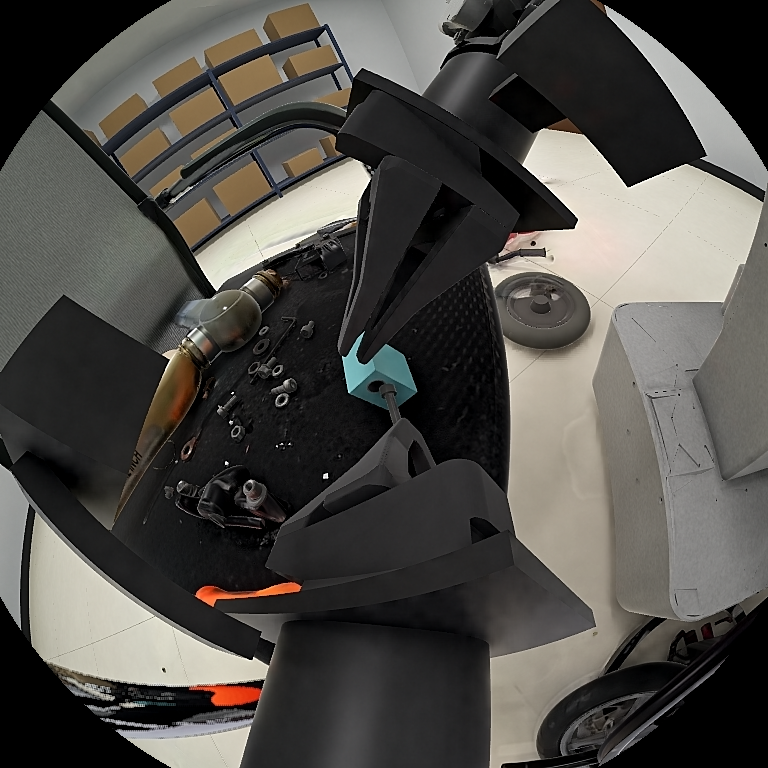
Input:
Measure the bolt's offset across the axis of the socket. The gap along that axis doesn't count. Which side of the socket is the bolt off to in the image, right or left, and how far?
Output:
Right, 5.0 mm

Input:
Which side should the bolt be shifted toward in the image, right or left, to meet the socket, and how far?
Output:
Left, 5.0 mm

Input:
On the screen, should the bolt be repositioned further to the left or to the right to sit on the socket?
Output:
It should be repositioned further to the left.

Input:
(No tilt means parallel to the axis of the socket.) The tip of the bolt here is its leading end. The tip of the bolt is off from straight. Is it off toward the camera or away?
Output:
toward

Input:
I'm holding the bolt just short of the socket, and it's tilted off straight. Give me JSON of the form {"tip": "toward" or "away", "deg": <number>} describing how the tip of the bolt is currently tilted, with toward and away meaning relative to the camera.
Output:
{"tip": "toward", "deg": 9.2}
